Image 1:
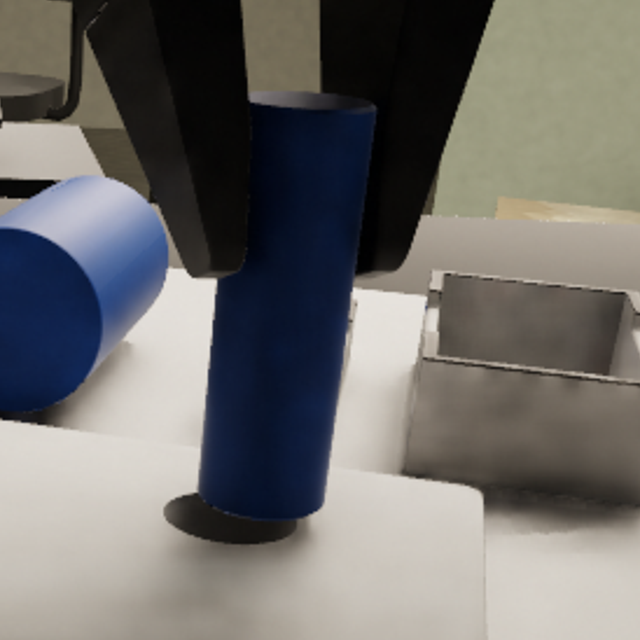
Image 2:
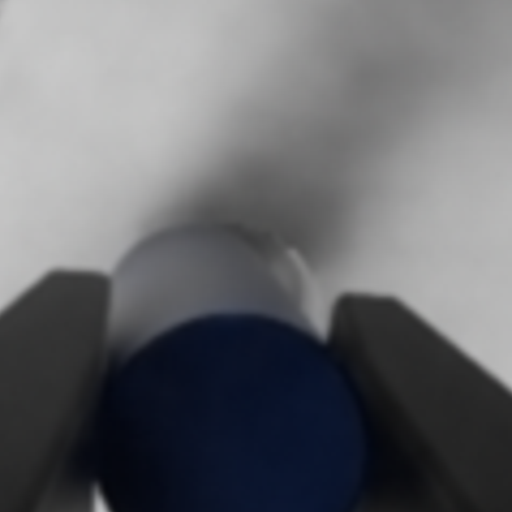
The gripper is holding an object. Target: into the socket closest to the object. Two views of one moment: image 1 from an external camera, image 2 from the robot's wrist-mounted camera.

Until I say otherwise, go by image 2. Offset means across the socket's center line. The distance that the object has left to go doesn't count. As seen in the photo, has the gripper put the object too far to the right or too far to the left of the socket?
It has put it too far to the left.

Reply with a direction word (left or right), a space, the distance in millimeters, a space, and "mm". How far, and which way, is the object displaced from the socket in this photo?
left 4 mm

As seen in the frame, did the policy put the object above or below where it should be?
Above
